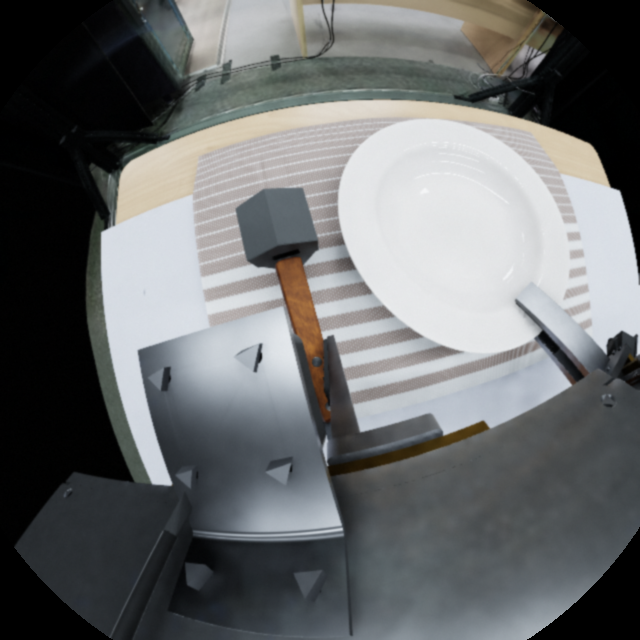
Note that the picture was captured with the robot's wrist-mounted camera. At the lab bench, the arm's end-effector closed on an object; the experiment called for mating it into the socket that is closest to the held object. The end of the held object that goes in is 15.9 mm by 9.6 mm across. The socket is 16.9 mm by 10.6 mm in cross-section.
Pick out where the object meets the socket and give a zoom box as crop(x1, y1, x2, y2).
crop(210, 220, 360, 370)
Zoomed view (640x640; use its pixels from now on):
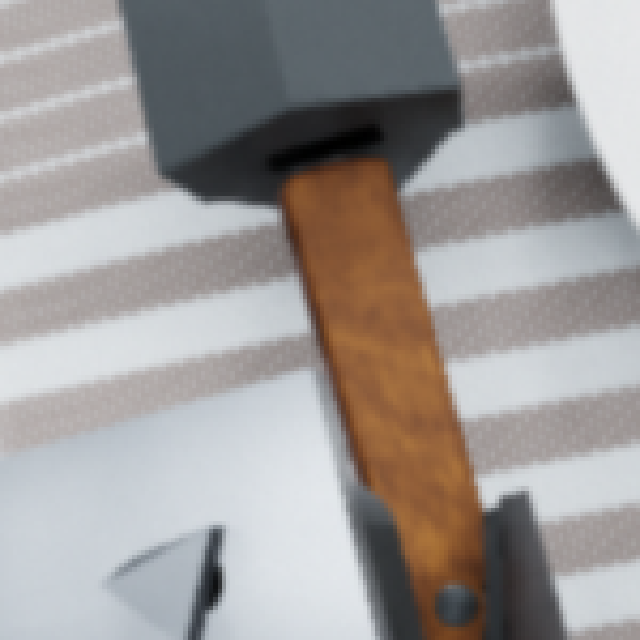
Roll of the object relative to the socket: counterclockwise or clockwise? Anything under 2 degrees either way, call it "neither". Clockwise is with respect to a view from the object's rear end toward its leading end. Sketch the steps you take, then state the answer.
Across its leading end, its midline runs from [274, 186] to [381, 157]
Matched to the socket, that would run from [275, 187] to [380, 155]
So it's rolled about 8° clockwise
Final answer: clockwise
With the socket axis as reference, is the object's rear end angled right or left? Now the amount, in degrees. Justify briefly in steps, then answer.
Leading end at [327, 171]
50 mm back along its center line: [428, 524]
If it were straight, that would be at [424, 524]
The difference has a component of 4.5 px right
At about 7.41 px/mm, that's 4.5 / 7.41 = 0.6 mm
Its rear end leans asin(0.6 / 50) = 1° that way, so its leading end points left
Final answer: 1 degree right
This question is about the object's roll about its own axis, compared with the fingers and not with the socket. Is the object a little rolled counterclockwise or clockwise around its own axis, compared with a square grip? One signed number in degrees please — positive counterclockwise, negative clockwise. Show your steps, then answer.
Across its leading end, its midline runs from [274, 186] to [381, 157]
Square in the fingers, that would run from [276, 188] to [380, 154]
So it's rolled about 11° clockwise
Final answer: -11
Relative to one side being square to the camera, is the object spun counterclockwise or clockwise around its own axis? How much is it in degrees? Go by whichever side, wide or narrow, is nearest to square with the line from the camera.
3 degrees clockwise
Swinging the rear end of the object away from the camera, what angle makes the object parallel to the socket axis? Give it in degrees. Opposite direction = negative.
1
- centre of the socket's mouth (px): [321, 149]
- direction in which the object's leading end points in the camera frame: [-0.28, -0.96, -0.01]
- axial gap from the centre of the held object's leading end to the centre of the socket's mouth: 2.7 mm
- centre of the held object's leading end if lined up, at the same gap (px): [326, 167]
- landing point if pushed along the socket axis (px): [323, 153]
